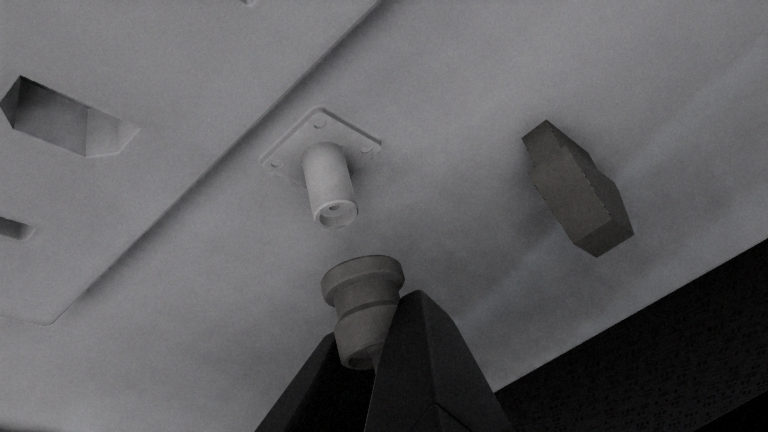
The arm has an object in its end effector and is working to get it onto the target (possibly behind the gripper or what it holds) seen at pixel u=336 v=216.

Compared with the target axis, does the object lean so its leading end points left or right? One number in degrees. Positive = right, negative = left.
0
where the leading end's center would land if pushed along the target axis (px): (348, 223)
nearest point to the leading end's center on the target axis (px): (348, 267)
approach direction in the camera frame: [-0.22, -0.77, 0.60]
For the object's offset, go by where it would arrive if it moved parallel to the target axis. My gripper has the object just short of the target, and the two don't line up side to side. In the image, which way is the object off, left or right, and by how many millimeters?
Right, 2 mm
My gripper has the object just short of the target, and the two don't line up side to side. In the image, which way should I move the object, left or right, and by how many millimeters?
Left, 2 mm
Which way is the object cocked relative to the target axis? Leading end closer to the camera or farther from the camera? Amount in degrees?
closer, 8°
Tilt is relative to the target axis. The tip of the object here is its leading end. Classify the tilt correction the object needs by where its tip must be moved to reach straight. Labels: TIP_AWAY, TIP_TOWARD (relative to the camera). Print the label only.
TIP_AWAY
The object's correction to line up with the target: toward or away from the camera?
Toward
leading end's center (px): (360, 274)
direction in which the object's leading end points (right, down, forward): [-0.24, -0.84, 0.48]
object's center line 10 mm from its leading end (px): (373, 326)
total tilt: 8°
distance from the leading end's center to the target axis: 3 mm
